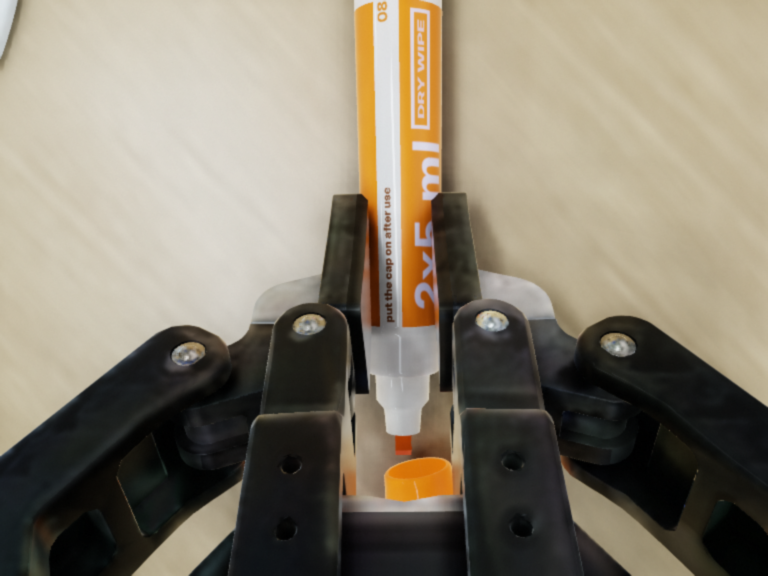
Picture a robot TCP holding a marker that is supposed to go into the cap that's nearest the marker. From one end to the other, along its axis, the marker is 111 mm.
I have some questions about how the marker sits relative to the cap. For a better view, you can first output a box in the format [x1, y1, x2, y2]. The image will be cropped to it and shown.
[330, 320, 540, 530]
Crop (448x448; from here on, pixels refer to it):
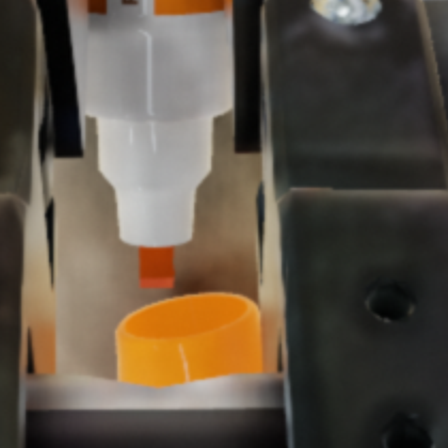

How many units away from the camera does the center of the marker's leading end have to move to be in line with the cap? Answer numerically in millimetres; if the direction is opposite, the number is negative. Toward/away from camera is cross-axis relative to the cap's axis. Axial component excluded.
3

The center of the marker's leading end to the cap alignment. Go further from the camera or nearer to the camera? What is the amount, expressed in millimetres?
Further, 3 mm

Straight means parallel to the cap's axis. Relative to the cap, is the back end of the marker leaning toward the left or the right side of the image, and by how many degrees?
Toward the right side, 9 degrees

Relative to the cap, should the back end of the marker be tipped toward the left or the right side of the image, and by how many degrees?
Toward the left side, 9 degrees
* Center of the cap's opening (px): [186, 316]
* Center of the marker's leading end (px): [156, 292]
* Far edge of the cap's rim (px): [182, 298]
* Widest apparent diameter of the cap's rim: 123 px
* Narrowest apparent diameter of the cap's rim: 38 px
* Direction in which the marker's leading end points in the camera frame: [0.01, 1.00, 0.07]
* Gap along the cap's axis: 4 mm
